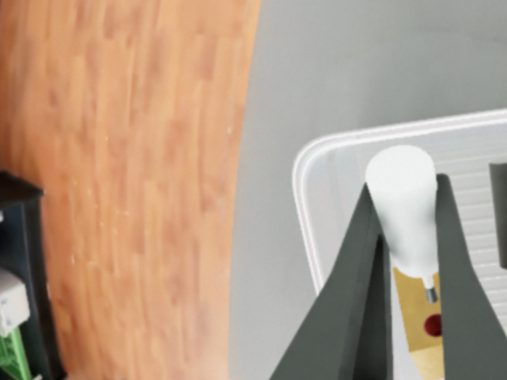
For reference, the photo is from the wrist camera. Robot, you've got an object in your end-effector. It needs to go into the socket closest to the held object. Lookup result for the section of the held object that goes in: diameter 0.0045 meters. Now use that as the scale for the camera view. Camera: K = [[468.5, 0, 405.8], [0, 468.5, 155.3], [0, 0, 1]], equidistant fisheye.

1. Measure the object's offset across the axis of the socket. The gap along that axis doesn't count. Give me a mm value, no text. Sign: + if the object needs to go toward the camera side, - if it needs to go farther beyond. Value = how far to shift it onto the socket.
2
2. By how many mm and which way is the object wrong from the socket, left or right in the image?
2 mm right
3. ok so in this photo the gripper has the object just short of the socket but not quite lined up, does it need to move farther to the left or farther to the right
farther to the left
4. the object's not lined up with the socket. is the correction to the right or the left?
to the left
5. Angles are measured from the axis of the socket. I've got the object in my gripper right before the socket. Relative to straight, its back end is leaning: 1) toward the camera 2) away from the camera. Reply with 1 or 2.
1
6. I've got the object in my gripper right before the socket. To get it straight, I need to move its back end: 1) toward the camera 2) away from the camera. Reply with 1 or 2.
2
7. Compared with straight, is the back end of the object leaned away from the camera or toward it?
Toward the camera
